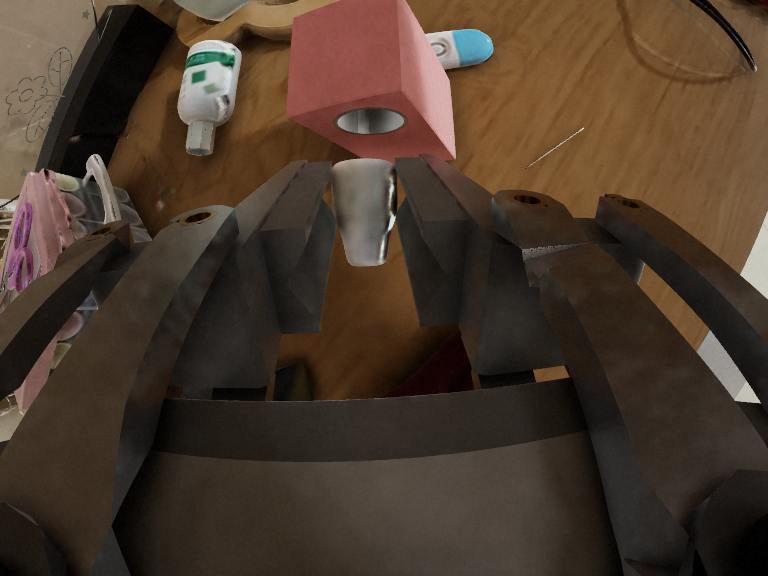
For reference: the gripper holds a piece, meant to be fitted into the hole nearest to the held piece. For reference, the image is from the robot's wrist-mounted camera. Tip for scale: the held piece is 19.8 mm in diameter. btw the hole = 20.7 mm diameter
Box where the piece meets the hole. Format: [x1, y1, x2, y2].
[220, 40, 450, 270]
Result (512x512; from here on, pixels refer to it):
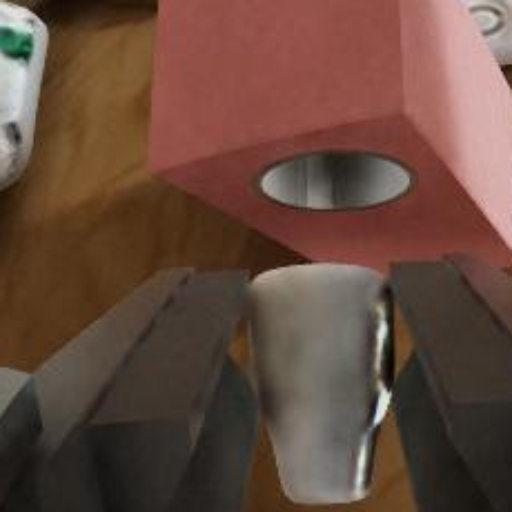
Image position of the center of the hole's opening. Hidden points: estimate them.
[335, 183]
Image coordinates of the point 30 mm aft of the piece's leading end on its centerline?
[324, 500]
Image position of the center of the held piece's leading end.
[319, 278]
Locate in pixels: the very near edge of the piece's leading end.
[317, 260]
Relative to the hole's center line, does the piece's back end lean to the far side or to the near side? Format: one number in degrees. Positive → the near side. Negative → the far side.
-2
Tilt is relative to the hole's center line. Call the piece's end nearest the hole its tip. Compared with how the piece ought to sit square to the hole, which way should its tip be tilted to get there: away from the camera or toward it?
Away from the camera
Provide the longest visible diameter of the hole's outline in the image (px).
148 px
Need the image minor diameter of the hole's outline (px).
54 px
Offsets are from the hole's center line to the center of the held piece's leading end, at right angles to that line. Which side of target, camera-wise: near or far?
Near.
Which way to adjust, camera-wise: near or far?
Far.
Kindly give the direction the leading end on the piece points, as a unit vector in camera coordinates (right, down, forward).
[-0.02, -0.99, -0.10]
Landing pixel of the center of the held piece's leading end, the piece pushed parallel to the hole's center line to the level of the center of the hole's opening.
[317, 177]
